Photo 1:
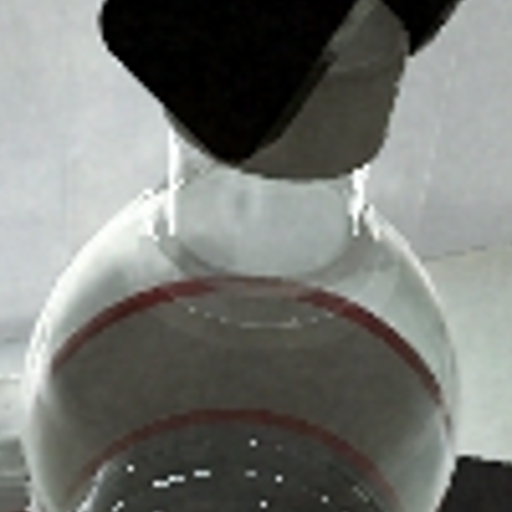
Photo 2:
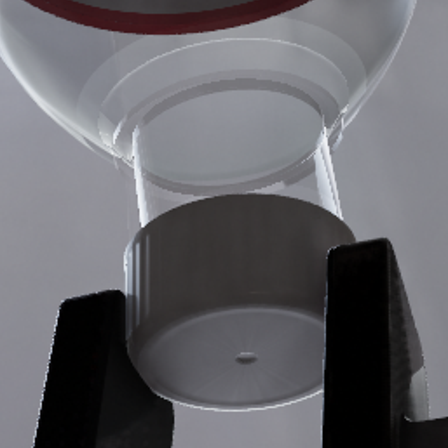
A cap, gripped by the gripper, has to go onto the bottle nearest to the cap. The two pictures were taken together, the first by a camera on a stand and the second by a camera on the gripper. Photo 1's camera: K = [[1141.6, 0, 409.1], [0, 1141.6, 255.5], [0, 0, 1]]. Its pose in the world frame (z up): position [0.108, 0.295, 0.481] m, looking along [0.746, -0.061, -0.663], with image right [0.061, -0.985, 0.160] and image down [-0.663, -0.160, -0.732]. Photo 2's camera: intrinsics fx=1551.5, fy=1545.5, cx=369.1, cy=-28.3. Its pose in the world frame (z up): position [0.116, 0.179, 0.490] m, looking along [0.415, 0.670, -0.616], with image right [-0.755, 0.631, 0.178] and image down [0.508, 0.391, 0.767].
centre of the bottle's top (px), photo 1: (264, 211)
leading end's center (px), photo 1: (274, 107)
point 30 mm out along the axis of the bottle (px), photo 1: (285, 5)
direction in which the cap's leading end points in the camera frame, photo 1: [-0.26, 0.72, 0.64]
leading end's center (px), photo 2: (241, 260)
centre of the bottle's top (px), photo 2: (230, 146)
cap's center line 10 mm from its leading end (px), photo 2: (245, 335)
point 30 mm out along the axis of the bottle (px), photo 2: (263, 369)
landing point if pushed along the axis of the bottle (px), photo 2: (225, 149)
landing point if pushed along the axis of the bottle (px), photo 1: (264, 207)

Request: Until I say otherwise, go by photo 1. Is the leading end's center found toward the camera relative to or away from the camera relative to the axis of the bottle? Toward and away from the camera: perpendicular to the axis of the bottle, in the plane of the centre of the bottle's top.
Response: away

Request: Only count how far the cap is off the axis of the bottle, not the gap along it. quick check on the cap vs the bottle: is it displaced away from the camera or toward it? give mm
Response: away from the camera, 0.9 mm

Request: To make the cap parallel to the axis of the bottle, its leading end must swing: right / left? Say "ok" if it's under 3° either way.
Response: right

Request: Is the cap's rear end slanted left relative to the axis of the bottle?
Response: no

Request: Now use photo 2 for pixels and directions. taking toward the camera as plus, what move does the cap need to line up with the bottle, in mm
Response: +0.6 mm

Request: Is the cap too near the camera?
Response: No

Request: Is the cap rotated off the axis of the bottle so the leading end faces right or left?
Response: right
